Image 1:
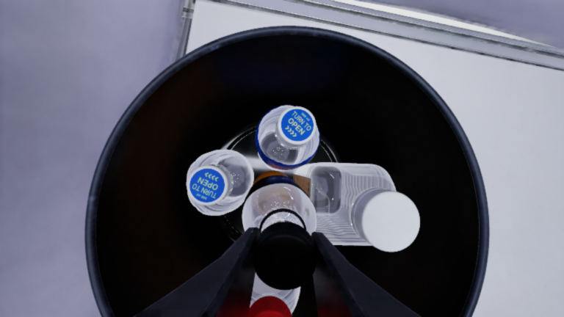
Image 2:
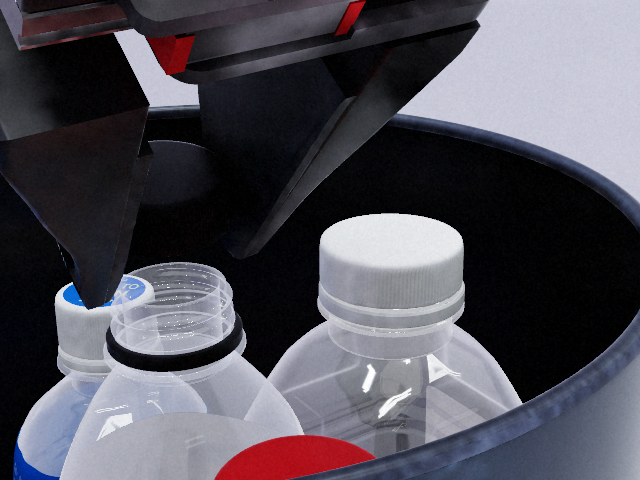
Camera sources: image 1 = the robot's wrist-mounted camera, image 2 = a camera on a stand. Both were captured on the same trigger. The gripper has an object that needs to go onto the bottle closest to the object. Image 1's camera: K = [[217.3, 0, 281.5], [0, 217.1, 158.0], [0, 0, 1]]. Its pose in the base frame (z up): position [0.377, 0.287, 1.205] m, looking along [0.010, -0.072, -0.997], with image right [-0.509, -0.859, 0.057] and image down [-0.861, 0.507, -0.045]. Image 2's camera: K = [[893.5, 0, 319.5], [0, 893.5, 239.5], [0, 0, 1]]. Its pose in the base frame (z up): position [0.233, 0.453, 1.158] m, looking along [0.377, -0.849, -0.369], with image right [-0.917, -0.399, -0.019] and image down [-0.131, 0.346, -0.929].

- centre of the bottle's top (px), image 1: (283, 239)
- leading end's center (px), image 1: (284, 248)
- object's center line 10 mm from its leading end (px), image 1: (284, 261)
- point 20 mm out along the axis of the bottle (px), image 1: (286, 252)
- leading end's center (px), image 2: (162, 217)
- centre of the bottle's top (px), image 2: (170, 283)
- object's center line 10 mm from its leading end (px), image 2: (159, 177)
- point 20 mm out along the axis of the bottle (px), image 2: (162, 198)
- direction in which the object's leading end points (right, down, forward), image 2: [-0.05, 0.83, 0.56]
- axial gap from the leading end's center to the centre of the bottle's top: 15.7 mm
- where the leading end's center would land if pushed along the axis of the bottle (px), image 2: (167, 283)
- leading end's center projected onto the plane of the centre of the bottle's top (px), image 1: (282, 239)
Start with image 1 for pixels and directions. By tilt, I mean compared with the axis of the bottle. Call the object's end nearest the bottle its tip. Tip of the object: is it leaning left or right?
Right.
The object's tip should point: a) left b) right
a
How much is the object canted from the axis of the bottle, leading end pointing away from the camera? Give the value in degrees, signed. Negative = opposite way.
-11
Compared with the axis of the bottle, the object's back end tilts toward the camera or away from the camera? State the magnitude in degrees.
away, 11°
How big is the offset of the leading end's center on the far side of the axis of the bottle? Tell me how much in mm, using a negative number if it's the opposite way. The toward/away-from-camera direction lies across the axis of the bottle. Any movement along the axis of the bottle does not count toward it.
-0.2
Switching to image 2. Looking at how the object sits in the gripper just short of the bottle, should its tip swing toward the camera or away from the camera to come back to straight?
Its tip should swing 13° toward the camera.
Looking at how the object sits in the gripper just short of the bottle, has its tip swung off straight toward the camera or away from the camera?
Its tip has swung 13° away from the camera.
